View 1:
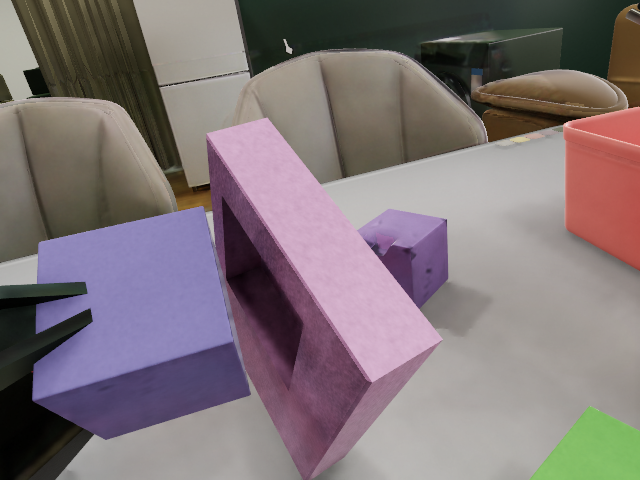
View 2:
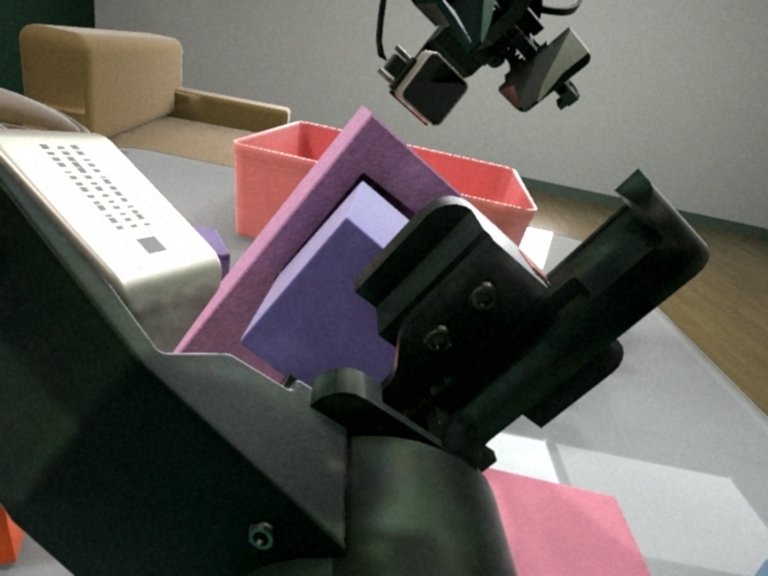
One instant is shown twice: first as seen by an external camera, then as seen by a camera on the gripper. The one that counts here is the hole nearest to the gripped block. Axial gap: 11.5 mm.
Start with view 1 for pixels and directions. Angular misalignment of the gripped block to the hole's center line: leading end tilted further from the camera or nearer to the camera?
Nearer
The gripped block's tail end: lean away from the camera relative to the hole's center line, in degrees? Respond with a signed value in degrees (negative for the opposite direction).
11.9
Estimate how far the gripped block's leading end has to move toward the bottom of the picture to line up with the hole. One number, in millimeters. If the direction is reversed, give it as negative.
2.4
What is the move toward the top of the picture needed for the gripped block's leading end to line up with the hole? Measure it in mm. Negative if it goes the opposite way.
-2.4
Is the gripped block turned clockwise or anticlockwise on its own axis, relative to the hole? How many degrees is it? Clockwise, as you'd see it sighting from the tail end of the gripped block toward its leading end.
Clockwise, 0.5°
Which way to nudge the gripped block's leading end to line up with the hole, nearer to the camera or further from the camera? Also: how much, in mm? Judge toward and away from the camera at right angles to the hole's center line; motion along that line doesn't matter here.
Nearer, 1.6 mm
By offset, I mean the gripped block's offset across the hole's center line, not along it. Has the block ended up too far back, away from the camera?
Yes
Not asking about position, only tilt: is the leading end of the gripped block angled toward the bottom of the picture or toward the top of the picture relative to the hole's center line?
Down
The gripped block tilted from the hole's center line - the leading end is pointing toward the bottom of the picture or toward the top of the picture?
Down
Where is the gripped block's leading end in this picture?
[228, 303]
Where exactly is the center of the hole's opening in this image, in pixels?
[256, 297]
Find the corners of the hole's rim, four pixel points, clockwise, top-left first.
[221, 192], [304, 324], [288, 391], [226, 279]
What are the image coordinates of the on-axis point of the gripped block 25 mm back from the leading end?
[165, 320]
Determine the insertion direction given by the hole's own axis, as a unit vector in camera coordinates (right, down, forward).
[0.84, -0.35, 0.41]
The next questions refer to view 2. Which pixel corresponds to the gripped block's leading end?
[371, 273]
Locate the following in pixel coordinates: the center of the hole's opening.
[372, 265]
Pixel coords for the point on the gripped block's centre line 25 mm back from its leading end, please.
[366, 295]
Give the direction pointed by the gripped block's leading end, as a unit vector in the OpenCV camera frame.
[0.06, -0.38, 0.92]
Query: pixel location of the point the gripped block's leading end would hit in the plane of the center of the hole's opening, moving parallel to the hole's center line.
[367, 263]
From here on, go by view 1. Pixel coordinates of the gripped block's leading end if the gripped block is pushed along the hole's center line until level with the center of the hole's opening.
[253, 292]
